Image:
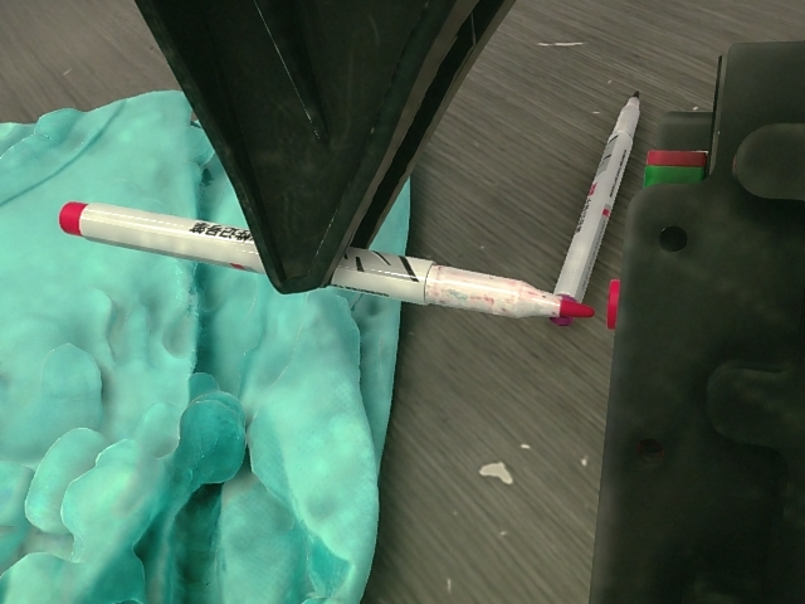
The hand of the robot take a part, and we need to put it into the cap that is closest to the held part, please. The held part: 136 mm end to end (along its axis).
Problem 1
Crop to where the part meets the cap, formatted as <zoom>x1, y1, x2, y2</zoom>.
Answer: <zoom>430, 190, 640, 400</zoom>
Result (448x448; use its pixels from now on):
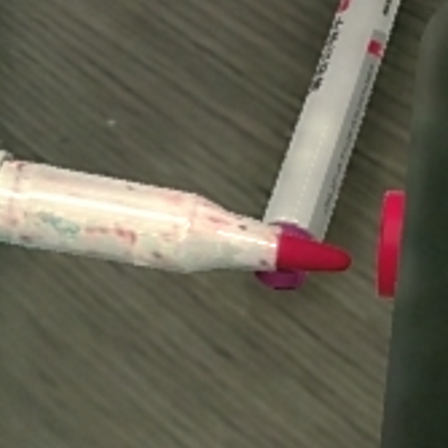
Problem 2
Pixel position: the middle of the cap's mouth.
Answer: [381, 244]
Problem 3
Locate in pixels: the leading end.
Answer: [350, 263]
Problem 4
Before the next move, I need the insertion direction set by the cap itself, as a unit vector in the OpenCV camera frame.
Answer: [0.94, 0.09, -0.32]
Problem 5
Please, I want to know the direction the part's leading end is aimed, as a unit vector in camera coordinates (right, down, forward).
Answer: [0.94, 0.18, -0.29]
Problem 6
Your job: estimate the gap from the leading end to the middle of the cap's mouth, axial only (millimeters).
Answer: 2.6
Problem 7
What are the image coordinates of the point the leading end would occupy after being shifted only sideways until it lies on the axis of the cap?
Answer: [355, 242]
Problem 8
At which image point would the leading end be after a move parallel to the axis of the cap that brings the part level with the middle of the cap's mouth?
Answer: [377, 265]
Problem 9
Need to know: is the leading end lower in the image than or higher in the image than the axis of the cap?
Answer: lower
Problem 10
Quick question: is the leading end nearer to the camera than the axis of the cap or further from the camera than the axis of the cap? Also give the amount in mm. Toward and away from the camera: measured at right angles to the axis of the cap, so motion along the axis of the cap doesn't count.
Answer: Hard to tell from this view: somewhere between 25.0 mm nearer and 1.0 mm further. A closer look or another angle would help.
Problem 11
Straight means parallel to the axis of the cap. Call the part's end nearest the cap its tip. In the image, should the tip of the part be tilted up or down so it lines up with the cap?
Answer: up
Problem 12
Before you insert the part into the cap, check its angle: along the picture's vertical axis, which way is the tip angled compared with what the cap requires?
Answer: Down
